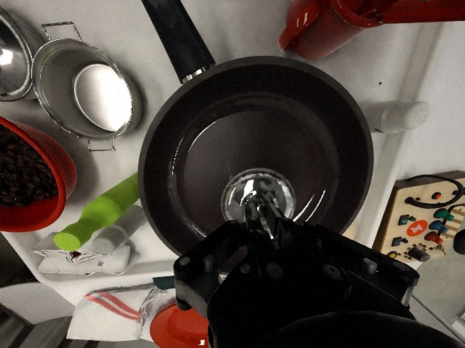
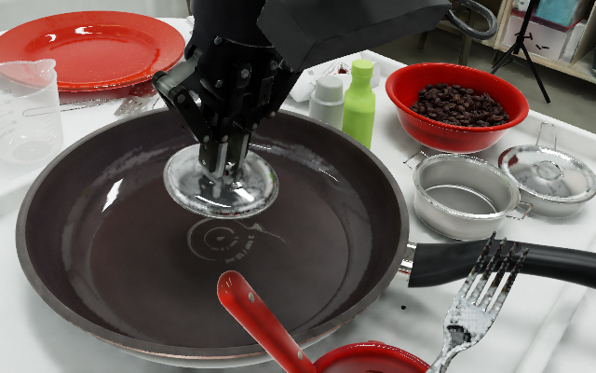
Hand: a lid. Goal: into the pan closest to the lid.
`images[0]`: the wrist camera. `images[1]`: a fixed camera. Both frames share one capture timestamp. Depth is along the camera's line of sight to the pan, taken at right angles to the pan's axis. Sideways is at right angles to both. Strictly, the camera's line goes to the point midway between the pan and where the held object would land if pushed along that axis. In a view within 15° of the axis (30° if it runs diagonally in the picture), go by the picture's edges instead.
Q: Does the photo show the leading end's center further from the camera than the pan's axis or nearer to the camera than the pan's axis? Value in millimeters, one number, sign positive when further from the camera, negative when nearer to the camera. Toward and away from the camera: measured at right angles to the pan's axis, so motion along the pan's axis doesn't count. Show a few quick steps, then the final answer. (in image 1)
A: Image 1: leading end at (258, 204), pan at (258, 196)
Image 2: leading end at (222, 179), pan at (222, 195)
Let g be the gap along the axis, d the offset away from image 1's camera, and s the offset to the right in image 1
s ≈ -4.2 mm
In image 1 it looks 8.3 mm out along the axis: 0.53 g + 0.85 d + 0.02 s = 8.3
In image 2 it looks 12.9 mm out along the axis: 0.78 g + 0.28 d - 0.56 s = 12.9
Solving: g = 12.9 mm, d = 1.8 mm
Answer: 1.8
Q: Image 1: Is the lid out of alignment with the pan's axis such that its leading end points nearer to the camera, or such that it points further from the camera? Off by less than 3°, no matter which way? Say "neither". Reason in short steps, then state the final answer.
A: If it were straight, the lid would be seen about 35° from end-on
It's seen about 25° from end-on
Its back end leans 35 - 25 = 10° nearer to the camera, so its leading end points further from the camera
Answer: Further
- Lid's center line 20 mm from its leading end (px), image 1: (261, 211)
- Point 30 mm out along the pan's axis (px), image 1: (264, 209)
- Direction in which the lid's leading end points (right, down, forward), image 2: [-0.21, 0.74, 0.64]
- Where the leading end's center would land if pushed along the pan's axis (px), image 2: (222, 192)
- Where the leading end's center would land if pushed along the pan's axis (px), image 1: (255, 198)
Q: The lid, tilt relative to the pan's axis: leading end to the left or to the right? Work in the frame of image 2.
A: Left
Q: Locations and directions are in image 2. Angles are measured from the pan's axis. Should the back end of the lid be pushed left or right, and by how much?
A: Left, 8°
